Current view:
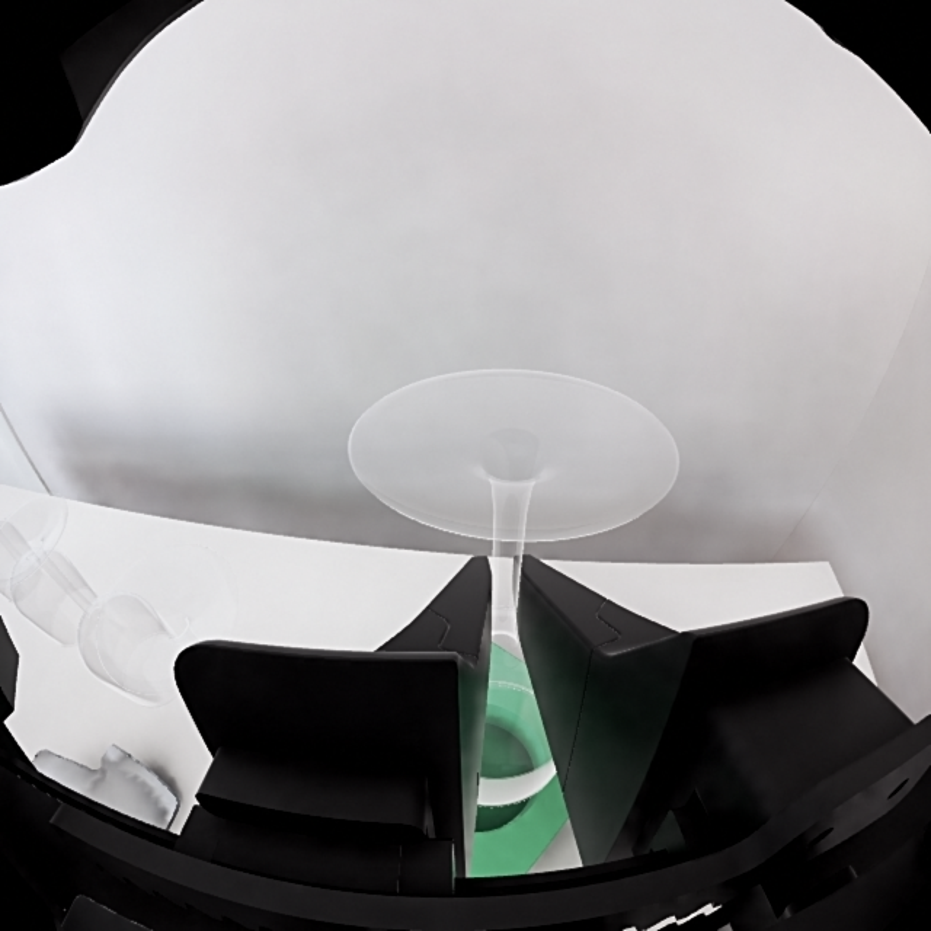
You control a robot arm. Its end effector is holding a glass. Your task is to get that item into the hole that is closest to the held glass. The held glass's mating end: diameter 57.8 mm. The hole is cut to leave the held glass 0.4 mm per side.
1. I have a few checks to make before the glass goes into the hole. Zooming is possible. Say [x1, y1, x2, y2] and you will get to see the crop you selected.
[190, 371, 750, 931]
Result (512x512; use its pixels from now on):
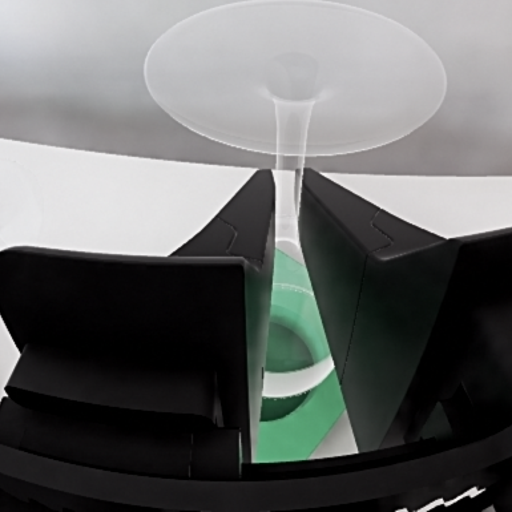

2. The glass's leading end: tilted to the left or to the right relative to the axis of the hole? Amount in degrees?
1° right

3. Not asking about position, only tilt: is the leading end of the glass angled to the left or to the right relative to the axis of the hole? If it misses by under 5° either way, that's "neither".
neither

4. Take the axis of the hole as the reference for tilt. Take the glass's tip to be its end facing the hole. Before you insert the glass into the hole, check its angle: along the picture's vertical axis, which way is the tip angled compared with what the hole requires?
Down

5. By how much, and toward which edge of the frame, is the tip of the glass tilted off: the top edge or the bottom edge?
9° toward the bottom edge

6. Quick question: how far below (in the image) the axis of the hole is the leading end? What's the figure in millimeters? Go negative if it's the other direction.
-6

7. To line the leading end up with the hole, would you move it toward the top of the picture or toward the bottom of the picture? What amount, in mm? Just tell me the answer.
6 mm down
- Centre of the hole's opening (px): (260, 360)
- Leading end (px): (275, 339)
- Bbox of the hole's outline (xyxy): [195, 303, 324, 421]
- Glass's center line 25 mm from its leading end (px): (278, 315)
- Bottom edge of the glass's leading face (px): (277, 399)
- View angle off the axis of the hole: 9°
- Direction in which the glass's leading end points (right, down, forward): [0.00, 0.84, 0.54]

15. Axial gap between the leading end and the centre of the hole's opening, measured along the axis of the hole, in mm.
Hard to tell from nearly end-on: about 1 to 22 mm. A side view would help.
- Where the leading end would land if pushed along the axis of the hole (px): (273, 347)
